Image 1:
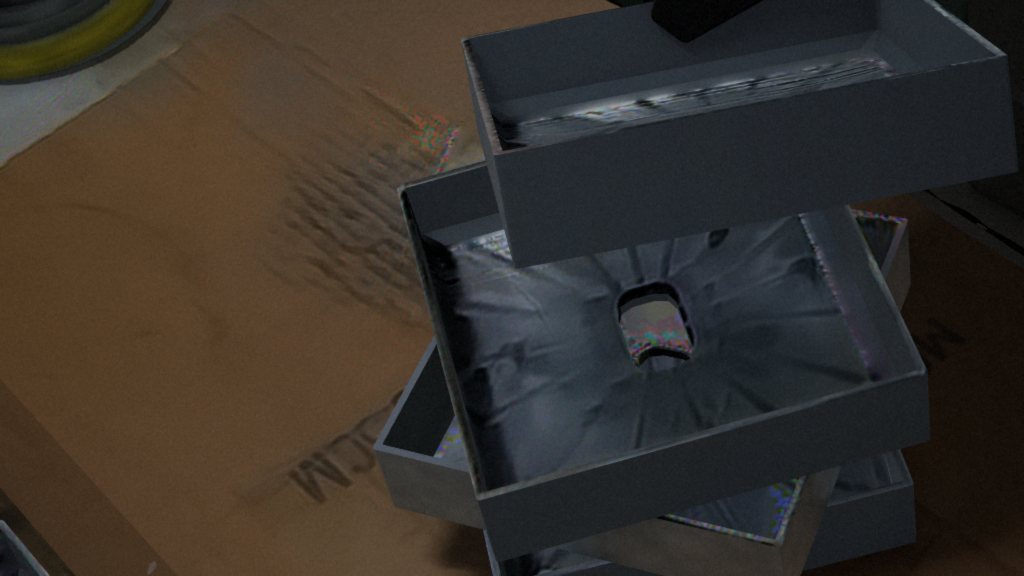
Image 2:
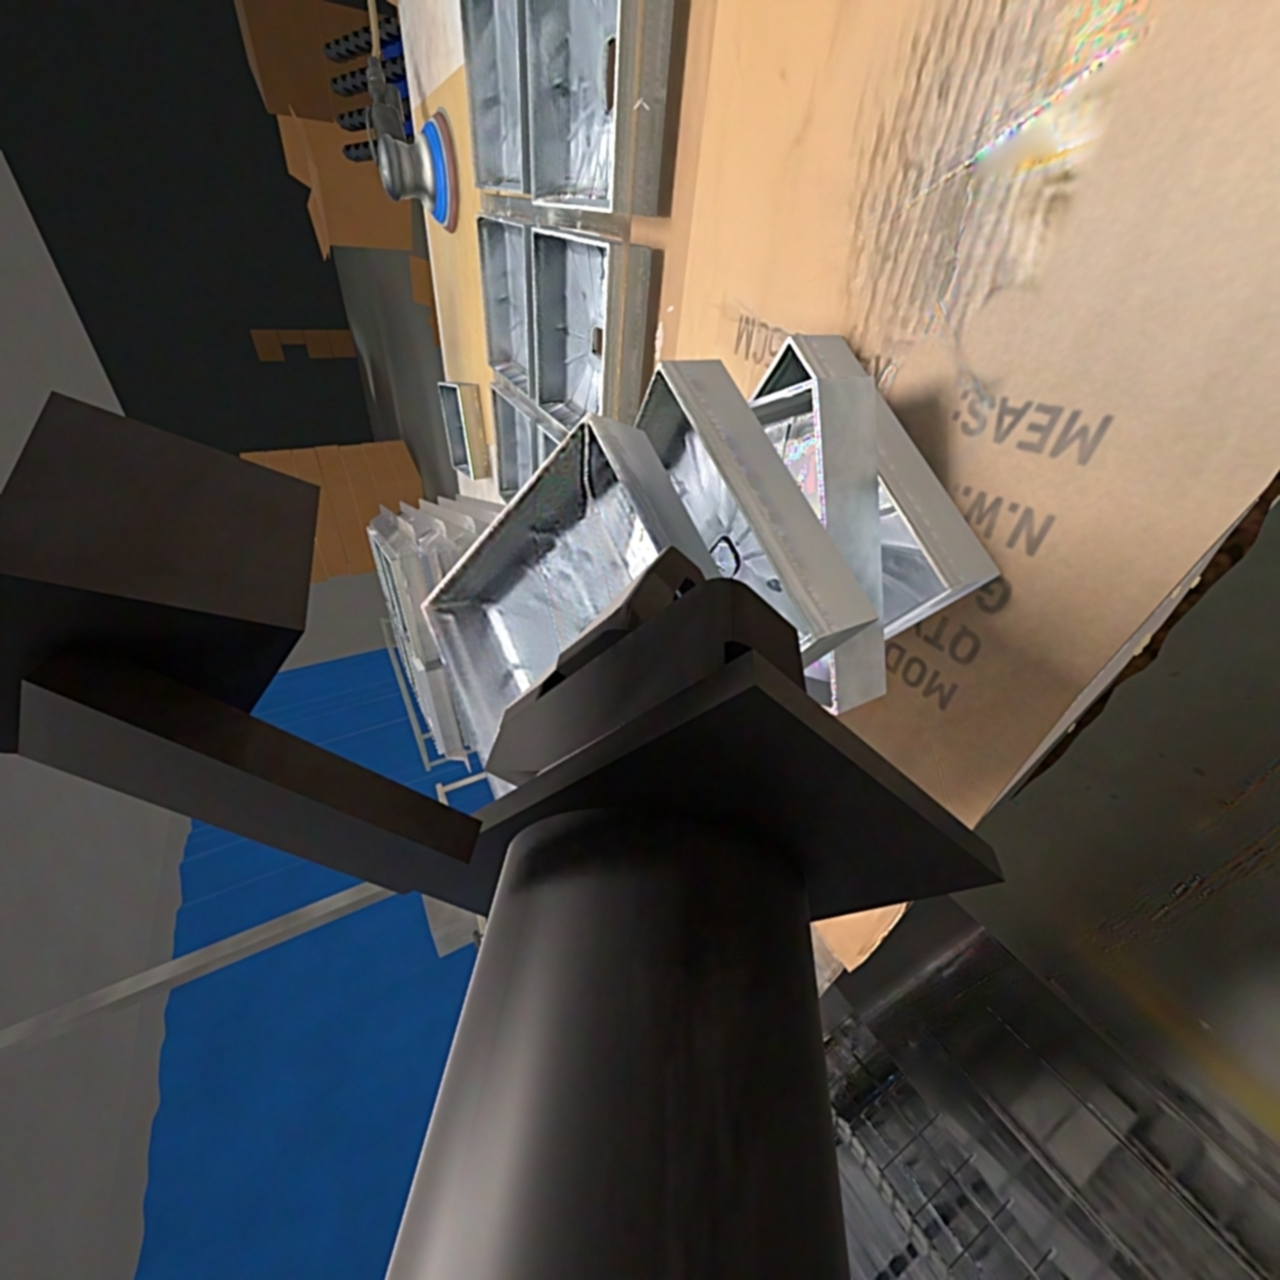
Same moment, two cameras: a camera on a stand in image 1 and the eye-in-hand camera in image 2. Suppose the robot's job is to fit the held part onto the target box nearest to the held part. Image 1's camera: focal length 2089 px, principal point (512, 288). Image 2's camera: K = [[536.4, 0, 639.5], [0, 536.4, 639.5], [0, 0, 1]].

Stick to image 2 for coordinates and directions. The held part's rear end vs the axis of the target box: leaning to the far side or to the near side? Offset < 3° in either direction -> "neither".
Near side
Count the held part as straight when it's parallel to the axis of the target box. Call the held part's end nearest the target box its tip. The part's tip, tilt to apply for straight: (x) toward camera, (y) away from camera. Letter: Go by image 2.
x
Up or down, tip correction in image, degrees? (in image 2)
Up 6°
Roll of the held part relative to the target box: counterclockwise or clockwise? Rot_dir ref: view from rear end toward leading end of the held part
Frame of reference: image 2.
Clockwise
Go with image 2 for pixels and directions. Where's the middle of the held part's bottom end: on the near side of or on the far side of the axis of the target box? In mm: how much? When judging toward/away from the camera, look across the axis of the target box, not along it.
Near side, 7 mm
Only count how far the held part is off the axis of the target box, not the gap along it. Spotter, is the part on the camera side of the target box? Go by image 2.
Yes
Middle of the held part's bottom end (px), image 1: (721, 152)
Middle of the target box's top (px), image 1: (644, 273)
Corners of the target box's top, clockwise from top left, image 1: (394, 184), (789, 75), (930, 374), (475, 502)
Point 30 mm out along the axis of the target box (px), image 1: (631, 204)
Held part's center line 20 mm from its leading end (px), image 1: (711, 84)
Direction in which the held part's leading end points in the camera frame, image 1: [0.18, 0.92, 0.35]
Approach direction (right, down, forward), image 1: [0.17, 0.66, 0.73]
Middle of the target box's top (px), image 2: (669, 578)
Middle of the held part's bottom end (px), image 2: (606, 656)
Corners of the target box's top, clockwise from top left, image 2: (659, 358), (819, 639), (676, 743), (588, 545)
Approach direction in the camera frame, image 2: [0.87, -0.25, 0.43]
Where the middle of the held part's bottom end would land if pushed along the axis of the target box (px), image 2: (691, 632)
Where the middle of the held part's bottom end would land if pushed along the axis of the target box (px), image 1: (735, 256)
